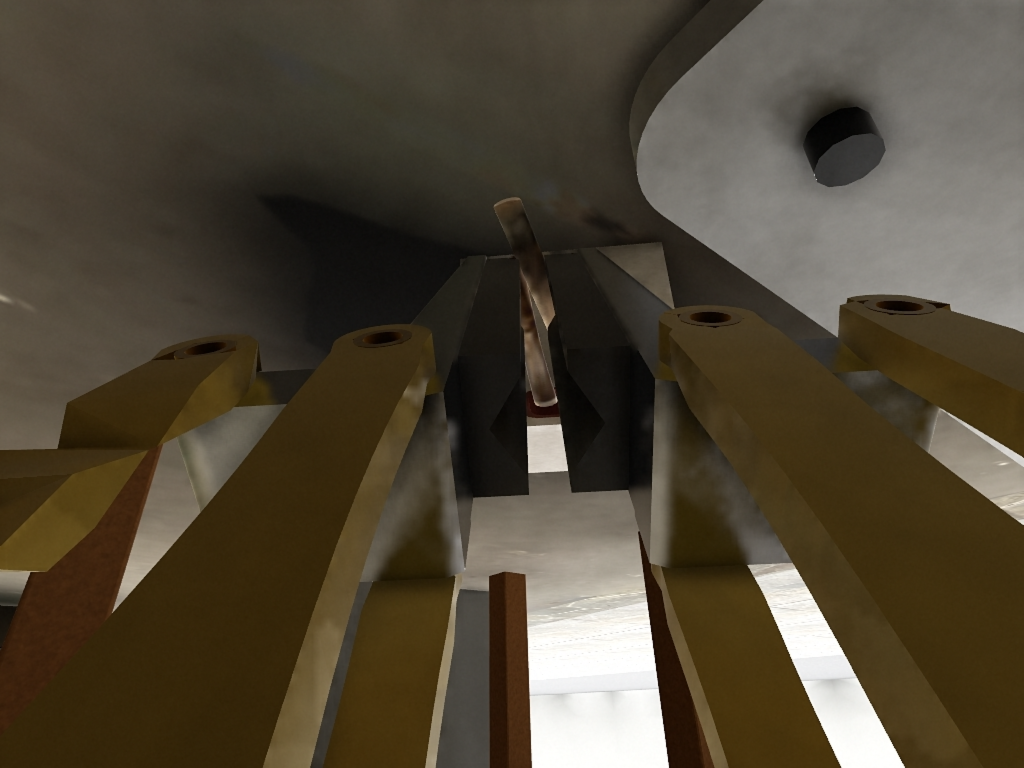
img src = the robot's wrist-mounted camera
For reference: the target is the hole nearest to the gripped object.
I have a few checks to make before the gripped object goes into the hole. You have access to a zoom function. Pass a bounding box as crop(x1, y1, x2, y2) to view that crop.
crop(430, 200, 650, 420)
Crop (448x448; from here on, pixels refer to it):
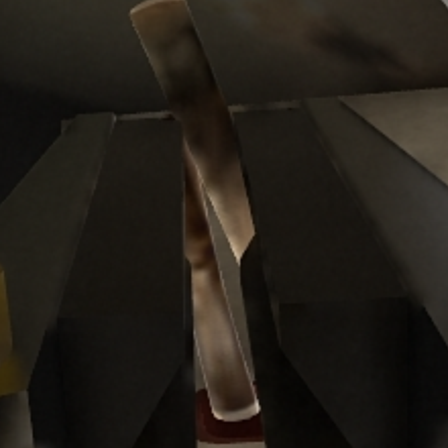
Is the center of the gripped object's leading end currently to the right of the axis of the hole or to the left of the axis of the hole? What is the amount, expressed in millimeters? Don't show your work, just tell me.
0 mm
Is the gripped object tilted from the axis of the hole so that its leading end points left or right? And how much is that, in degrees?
8° right
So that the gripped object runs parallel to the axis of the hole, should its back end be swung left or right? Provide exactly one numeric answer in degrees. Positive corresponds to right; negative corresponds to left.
8
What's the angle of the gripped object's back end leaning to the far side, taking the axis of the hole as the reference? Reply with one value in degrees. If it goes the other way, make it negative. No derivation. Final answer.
1
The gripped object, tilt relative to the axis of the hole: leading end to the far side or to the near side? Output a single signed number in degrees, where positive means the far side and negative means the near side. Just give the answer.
-1
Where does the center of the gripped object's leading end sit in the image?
(282, 407)
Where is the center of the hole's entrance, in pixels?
(284, 407)
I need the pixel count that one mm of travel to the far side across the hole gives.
5.5
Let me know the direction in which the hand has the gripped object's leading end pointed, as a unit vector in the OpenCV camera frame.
[0.25, 0.49, 0.83]
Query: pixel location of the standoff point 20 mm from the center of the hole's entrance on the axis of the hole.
(281, 343)
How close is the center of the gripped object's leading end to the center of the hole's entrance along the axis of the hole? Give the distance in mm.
1 mm
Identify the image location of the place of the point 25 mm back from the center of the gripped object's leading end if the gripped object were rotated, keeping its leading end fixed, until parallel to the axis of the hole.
(279, 323)
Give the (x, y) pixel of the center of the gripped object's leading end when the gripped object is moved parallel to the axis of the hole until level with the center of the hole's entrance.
(282, 408)
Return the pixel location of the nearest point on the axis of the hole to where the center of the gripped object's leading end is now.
(284, 406)
